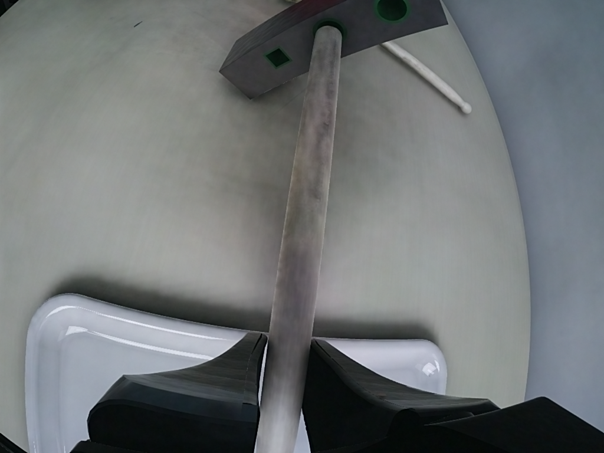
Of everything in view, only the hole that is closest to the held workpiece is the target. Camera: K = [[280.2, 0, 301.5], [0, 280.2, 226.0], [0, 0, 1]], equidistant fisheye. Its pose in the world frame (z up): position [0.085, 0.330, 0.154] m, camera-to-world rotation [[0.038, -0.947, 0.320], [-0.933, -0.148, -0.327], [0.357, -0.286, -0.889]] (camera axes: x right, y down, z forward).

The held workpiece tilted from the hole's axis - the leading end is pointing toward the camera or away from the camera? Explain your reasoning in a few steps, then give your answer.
Leading end at [328, 34]
50 mm back along its center line: [320, 97]
If it were straight, that would be at [319, 88]
The difference has a component of 8.4 px away from the camera
At about 1.65 px/mm, that's 8.4 / 1.65 = 5.1 mm
Its back end leans asin(5.1 / 50) = 6° that way, so its leading end points toward the camera
=> toward

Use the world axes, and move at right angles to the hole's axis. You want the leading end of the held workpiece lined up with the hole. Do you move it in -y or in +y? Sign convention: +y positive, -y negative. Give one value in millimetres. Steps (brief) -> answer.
Move right ≈ 0.4 mm, along [-0.11, -0.95, 0.30]
Move away from the camera ≈ -0.3 mm, along [-0.03, -0.29, -0.96]
y: 0.4 × -0.95 + -0.3 × -0.29 = -0.3 mm
=> -0.3

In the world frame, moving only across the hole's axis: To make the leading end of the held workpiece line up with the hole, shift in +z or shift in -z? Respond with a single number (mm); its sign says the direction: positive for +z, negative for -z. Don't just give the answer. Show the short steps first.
Move right ≈ 0.4 mm, along [-0.11, -0.95, 0.30]
Move away from the camera ≈ -0.3 mm, along [-0.03, -0.29, -0.96]
z: 0.4 × 0.3 + -0.3 × -0.96 = 0.4 mm
=> +0.4

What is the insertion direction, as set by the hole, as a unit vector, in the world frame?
[0.99, -0.11, 0.00]

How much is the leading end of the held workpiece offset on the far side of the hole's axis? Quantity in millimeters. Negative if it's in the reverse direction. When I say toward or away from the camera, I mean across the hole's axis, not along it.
+0.3

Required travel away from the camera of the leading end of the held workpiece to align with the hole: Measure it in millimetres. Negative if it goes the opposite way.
-0.3

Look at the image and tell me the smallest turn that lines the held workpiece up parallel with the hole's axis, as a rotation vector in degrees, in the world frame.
[1, 5, -3]

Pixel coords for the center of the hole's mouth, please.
[329, 32]

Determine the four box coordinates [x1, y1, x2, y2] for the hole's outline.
[315, 20, 343, 43]

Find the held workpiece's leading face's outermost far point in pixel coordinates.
[327, 43]

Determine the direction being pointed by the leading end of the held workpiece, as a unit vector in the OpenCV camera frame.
[0.13, -0.96, 0.26]

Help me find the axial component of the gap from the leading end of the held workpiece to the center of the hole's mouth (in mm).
1.5 mm

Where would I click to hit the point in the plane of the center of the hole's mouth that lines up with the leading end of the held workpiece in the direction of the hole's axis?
[329, 32]
